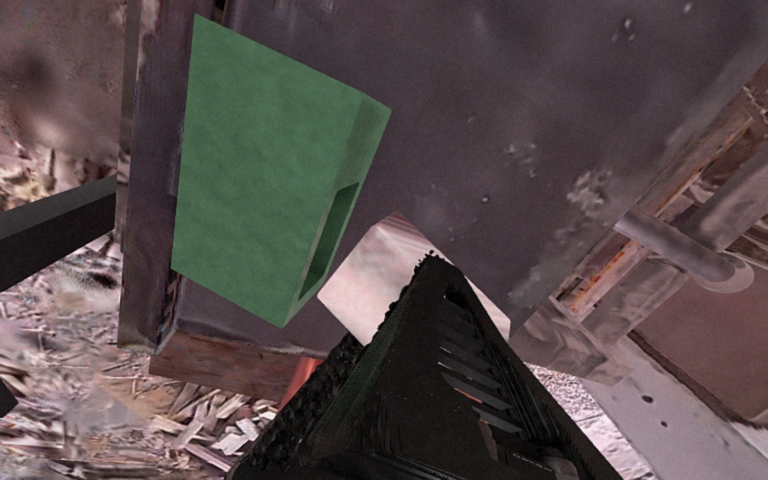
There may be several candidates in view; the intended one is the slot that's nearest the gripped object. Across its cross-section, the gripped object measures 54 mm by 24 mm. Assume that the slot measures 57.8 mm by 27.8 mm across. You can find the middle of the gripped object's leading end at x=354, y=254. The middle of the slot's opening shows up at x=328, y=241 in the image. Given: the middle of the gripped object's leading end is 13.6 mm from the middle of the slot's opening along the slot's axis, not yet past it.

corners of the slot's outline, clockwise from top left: x=336, y=190, x=360, y=181, x=323, y=275, x=296, y=302
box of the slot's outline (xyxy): [296, 181, 360, 302]
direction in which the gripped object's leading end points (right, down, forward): [-0.71, -0.70, 0.08]
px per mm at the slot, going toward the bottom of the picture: 2.1
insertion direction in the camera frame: [-0.89, -0.45, 0.06]
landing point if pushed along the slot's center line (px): x=328, y=241
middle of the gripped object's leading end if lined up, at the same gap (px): x=354, y=254
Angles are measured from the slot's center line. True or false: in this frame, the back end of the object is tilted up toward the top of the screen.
False
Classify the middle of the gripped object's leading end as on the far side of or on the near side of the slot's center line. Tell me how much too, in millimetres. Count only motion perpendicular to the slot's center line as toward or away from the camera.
near side, 0.7 mm
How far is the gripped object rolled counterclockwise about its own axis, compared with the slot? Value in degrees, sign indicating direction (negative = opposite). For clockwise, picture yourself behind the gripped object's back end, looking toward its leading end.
11.0
